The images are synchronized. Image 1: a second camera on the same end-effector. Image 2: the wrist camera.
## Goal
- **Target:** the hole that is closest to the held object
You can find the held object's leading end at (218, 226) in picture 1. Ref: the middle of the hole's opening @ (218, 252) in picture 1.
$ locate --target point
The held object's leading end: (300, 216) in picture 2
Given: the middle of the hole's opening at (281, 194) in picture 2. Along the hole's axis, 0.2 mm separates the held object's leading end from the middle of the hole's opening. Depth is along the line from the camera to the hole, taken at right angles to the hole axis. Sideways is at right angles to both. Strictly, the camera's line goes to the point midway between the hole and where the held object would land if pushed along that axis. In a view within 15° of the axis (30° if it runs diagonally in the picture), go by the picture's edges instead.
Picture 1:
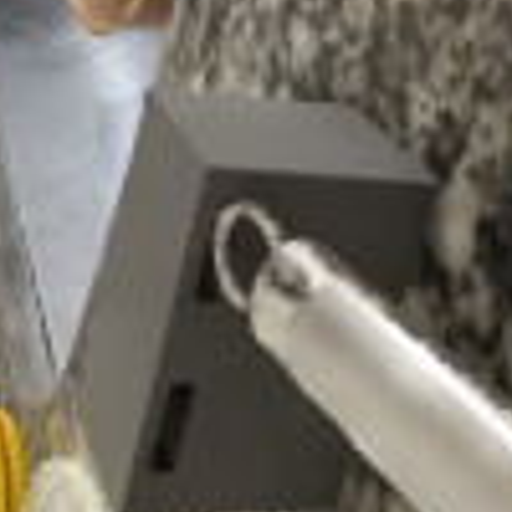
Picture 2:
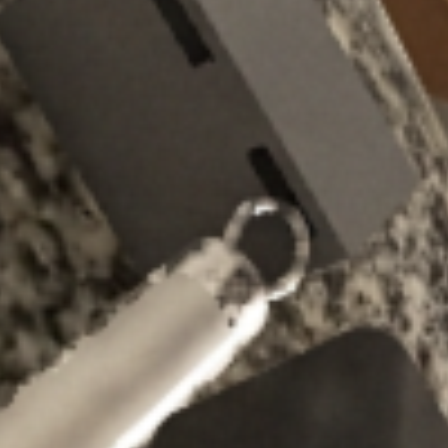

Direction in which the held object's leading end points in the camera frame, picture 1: [-0.49, -0.35, 0.80]
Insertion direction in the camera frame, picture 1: [-0.36, -0.38, 0.85]
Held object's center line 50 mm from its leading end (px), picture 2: (146, 358)
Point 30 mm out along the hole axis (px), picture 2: (206, 259)
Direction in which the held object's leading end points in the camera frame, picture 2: [0.64, -0.37, 0.67]
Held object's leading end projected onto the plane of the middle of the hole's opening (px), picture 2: (300, 215)
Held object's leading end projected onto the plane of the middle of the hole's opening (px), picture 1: (218, 226)
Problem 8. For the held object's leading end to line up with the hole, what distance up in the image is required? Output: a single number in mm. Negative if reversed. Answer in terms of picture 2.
+6
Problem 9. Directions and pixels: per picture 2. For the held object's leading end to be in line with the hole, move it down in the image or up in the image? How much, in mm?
Up, 6 mm
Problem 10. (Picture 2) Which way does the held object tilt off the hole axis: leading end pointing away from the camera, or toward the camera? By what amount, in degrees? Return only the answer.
Toward, 8°
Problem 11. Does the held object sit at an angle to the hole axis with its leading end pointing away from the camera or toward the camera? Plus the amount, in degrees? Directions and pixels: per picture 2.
Toward, 8°
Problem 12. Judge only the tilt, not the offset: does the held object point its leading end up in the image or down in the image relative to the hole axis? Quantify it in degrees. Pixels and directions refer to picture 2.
0°
